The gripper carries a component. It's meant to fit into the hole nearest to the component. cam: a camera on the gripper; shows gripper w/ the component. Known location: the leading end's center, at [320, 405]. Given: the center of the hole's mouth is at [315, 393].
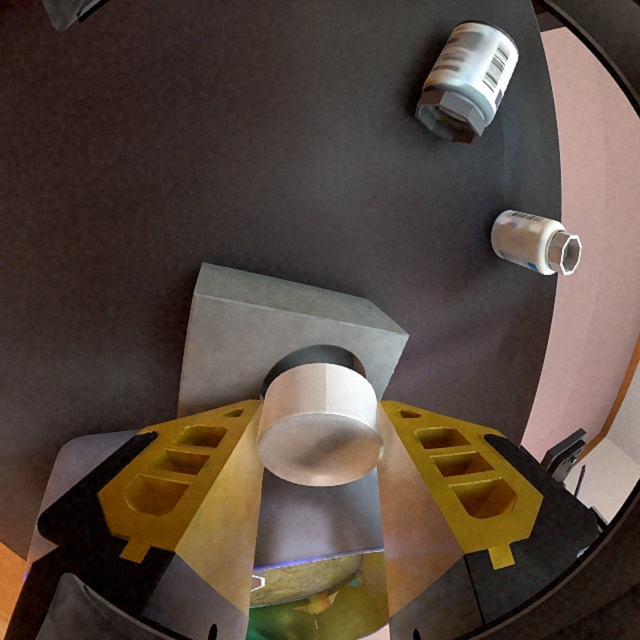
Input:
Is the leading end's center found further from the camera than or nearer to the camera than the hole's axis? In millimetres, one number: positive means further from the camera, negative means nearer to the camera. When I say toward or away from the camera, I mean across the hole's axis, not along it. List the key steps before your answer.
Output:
Leading end at [320, 405], hole at [315, 393]
Gap along the axis ≈ 7.2 mm
Pushed straight in, it lands at [314, 392]
Its miss has a component of 1.2 px nearer to the camera
Scale that way ≈ 2.32 px/mm
Offset = 1.2 / 2.32 = 0.5 mm
Answer: -0.5

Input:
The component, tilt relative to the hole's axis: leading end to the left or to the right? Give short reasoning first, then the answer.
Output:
Leading end at [320, 405]
10 mm back along its center line: [320, 429]
If it were straight, that would be at [330, 426]
The difference has a component of 10.5 px to the left
At about 3.47 px/mm, that's 10.5 / 3.47 = 3.0 mm
Its back end leans asin(3.0 / 10) = 17° that way, so its leading end points to the right
Answer: Right

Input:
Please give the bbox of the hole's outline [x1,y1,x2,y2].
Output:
[260, 344, 366, 433]

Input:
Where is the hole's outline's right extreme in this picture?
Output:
[364, 370]

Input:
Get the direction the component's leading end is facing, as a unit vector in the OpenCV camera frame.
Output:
[0.01, -0.51, 0.86]

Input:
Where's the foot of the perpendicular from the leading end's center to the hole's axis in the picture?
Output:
[321, 406]

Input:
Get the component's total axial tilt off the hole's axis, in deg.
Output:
18
